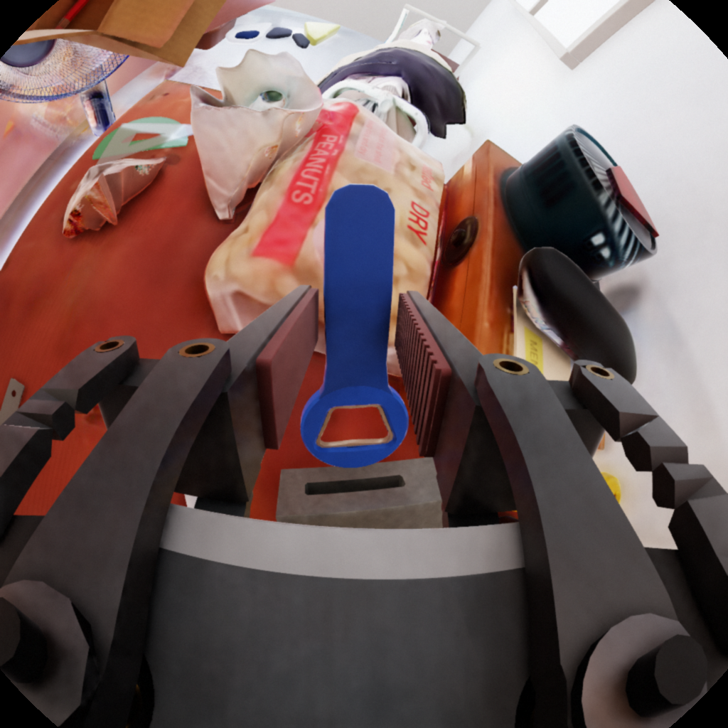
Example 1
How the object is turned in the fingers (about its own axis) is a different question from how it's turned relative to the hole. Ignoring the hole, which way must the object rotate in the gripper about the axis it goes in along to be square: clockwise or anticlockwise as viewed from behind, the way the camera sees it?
clockwise
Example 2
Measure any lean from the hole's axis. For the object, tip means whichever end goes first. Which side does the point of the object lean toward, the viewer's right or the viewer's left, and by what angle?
The viewer's left, 2°
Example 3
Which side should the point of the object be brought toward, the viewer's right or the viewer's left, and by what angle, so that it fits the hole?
The viewer's right, 2°
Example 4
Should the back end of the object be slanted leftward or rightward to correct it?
It should be slanted leftward.
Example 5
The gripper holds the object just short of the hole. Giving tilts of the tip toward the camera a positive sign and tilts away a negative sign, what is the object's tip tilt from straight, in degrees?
-9°
